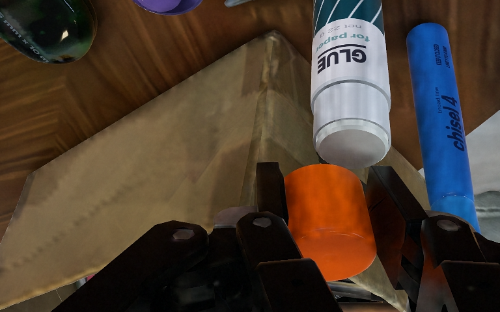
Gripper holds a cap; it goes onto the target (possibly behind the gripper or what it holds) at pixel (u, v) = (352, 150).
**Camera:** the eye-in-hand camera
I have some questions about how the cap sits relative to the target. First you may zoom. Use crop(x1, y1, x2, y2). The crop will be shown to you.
crop(180, 110, 380, 310)
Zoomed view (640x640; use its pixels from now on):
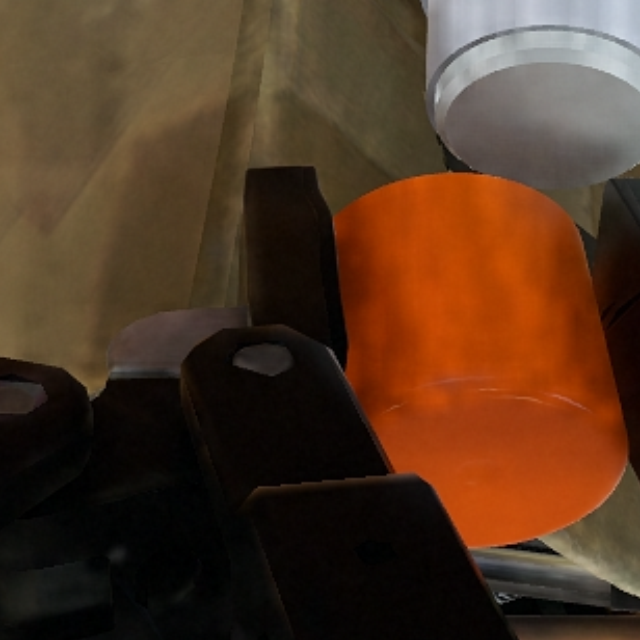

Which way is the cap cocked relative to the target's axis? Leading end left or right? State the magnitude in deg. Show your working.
Leading end at (445, 264)
20 mm back along its center line: (466, 427)
If it were straight, that would be at (441, 441)
The difference has a component of 26.0 px right
At about 10.81 px/mm, that's 26.0 / 10.81 = 2.4 mm
Its back end leans asin(2.4 / 20) = 7° that way, so its leading end points left
So: 7° left

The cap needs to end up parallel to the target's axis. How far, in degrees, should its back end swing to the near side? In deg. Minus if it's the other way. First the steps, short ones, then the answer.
If it were straight, the cap would be seen about 56° from end-on
It's seen about 50° from end-on
Its back end leans 56 - 50 = 6° to the near side, so its leading end points to the far side
So: -6

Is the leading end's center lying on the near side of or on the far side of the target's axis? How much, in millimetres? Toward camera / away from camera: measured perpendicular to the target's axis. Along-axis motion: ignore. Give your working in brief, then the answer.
Leading end at (445, 264), target at (551, 129)
Gap along the axis ≈ 10.6 mm
Pushed straight on, it lands at (447, 179)
Its miss has a component of 50.0 px to the far side
Scale that way ≈ 5.9 px/mm
Offset = 50.0 / 5.9 = 8.5 mm
So: 8.5 mm to the far side
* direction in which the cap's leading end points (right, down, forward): [-0.01, -0.71, 0.71]
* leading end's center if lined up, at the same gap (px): (553, 216)
